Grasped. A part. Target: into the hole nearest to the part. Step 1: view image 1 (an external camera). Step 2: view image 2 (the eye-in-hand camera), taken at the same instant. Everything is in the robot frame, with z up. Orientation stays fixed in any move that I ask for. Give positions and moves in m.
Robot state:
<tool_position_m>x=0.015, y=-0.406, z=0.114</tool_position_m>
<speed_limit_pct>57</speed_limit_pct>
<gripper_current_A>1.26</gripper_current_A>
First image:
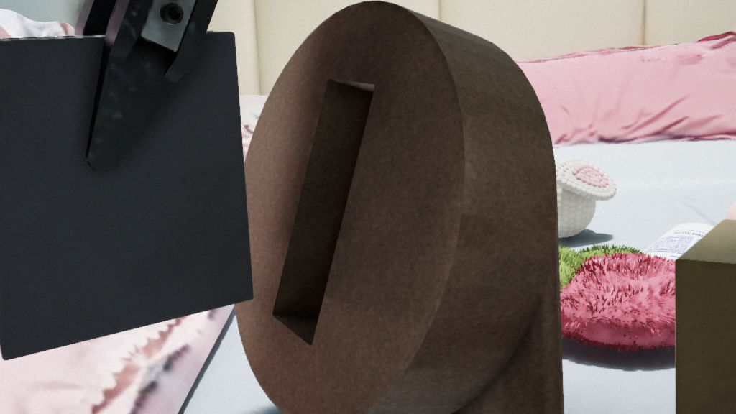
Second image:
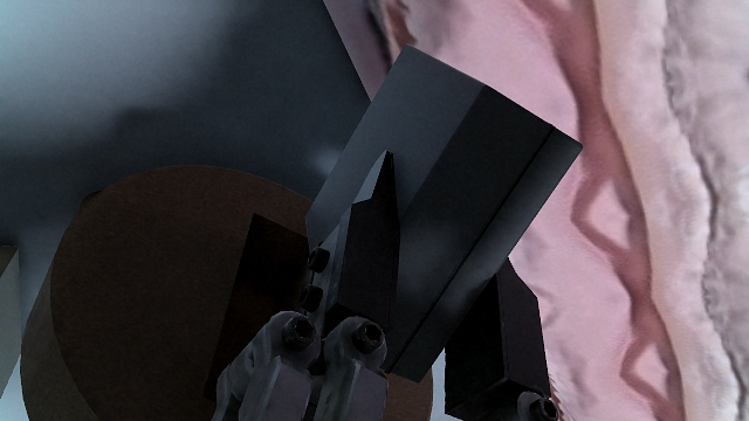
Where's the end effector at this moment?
x=0.015, y=-0.406, z=0.114
